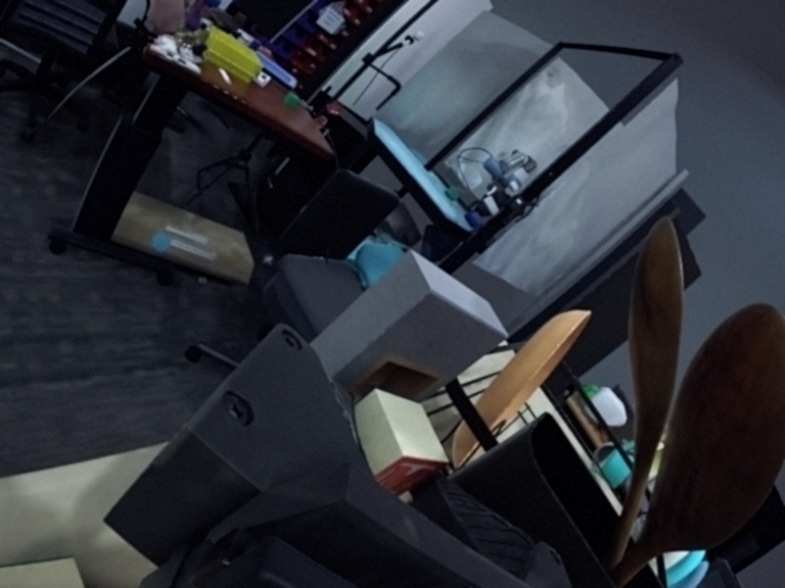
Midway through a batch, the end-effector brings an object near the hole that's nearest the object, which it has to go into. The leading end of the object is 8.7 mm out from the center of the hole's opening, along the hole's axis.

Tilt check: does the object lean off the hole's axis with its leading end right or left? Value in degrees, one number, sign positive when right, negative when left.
-4
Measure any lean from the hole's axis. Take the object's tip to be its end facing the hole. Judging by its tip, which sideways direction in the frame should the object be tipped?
Right
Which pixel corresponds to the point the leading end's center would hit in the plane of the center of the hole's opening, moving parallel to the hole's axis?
(367, 398)
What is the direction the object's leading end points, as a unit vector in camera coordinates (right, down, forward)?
[-0.35, -0.63, 0.69]
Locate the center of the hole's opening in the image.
(387, 391)
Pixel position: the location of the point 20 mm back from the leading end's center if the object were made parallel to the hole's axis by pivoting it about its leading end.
(387, 459)
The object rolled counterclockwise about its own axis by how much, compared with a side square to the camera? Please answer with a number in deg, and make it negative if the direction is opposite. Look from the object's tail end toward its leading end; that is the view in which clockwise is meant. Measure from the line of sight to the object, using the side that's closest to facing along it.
33
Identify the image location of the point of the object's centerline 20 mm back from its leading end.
(390, 457)
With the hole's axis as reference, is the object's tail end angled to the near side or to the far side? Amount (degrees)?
3° to the near side
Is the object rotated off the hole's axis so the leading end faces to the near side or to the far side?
Far side
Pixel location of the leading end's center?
(373, 415)
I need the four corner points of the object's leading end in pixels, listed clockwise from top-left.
(324, 428), (374, 386), (420, 402), (372, 439)
